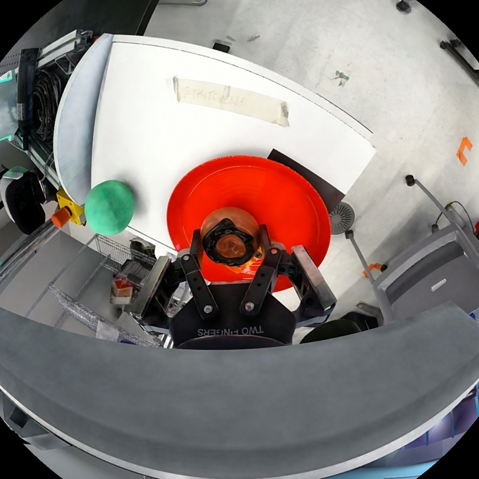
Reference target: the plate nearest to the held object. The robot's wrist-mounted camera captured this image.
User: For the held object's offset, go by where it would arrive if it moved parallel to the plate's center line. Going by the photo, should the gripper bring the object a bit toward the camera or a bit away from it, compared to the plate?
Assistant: A bit away from the camera, 10.0 mm.
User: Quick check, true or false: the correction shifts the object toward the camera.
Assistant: False
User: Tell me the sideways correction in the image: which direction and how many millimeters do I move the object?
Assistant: Right, 15.3 mm
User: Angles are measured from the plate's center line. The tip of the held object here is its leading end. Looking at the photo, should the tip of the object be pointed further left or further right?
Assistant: It should be pointed further right.
